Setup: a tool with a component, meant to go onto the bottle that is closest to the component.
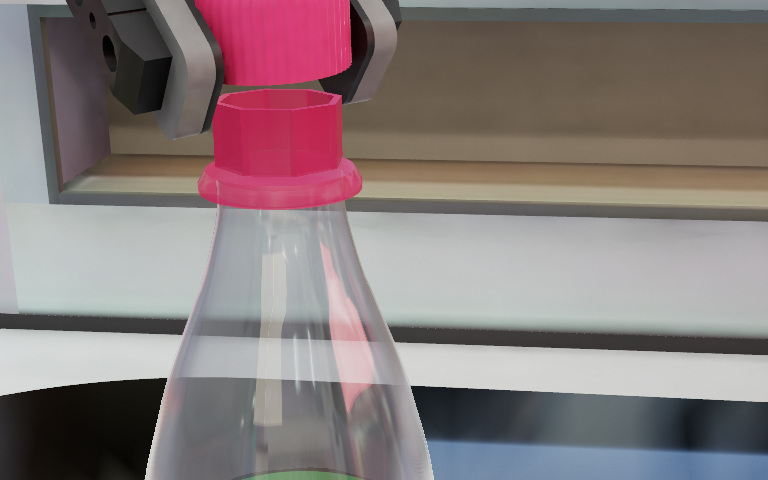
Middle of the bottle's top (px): (277, 98)
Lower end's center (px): (270, 65)
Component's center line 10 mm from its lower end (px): (266, 11)
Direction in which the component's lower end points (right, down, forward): [0.02, 0.92, 0.40]
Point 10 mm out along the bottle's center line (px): (276, 45)
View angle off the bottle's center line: 80.3 deg
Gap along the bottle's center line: 6.6 mm
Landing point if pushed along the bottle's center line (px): (271, 100)
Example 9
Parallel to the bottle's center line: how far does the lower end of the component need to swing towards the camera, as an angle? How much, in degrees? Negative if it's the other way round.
5.1
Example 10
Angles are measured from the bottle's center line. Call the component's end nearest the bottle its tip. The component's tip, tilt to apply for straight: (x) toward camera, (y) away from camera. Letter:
x
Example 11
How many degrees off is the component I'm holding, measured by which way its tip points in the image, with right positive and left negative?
1.9°
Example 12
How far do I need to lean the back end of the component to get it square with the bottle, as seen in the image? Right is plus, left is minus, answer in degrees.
1.9°
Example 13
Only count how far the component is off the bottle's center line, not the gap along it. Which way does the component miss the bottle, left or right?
left
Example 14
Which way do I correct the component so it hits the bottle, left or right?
right
